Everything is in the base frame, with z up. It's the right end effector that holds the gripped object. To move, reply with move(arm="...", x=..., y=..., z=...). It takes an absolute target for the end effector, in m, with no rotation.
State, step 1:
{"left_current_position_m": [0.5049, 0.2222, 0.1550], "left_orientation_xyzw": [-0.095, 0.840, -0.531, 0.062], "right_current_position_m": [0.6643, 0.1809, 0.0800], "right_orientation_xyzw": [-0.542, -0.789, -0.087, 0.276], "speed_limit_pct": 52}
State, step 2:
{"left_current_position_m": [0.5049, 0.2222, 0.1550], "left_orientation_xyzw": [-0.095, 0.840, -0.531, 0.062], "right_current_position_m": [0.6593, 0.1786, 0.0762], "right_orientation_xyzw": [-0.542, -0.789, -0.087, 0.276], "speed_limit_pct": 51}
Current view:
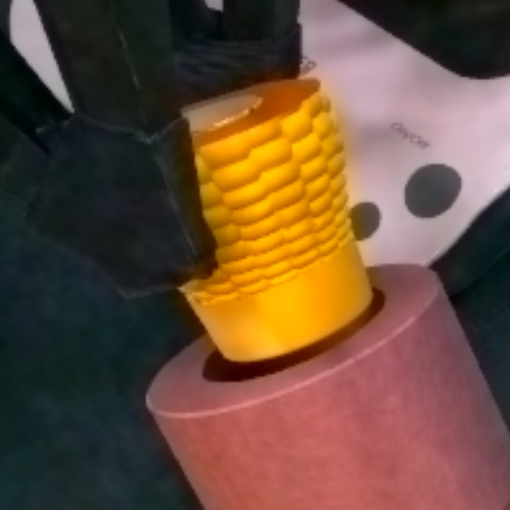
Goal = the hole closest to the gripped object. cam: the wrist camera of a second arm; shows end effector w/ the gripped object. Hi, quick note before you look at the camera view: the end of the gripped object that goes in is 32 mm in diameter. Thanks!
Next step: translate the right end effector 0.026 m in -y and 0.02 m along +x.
move(arm="right", x=0.6793, y=0.1526, z=0.0762)
